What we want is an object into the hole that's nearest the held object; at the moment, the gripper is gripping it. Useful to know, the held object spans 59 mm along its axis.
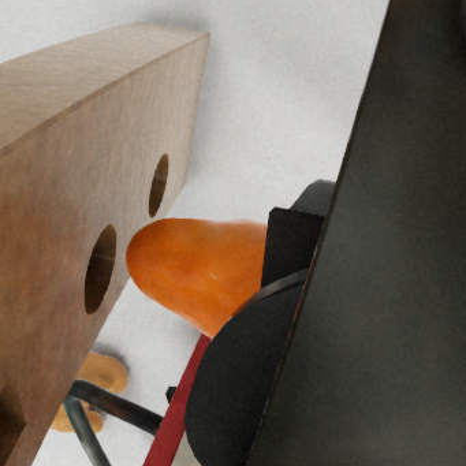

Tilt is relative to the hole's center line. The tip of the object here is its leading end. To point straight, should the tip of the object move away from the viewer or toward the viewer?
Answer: toward

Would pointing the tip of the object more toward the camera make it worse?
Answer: No

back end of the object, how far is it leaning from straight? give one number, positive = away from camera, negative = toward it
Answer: -8.6°

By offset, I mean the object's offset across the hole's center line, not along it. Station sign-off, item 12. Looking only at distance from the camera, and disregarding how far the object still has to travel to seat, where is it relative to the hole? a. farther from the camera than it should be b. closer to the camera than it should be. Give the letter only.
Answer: b

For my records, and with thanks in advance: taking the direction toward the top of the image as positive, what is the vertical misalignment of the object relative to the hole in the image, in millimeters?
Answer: +5.6 mm

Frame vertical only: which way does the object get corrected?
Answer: Toward the bottom

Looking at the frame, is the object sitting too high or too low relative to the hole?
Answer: Too high

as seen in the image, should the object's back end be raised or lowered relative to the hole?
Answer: it should be raised.

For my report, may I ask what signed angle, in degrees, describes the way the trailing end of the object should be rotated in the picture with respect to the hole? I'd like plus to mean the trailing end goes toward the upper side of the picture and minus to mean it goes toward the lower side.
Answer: +5.0°

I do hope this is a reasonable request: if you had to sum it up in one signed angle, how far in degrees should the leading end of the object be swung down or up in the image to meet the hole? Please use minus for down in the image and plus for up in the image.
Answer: -5.0°
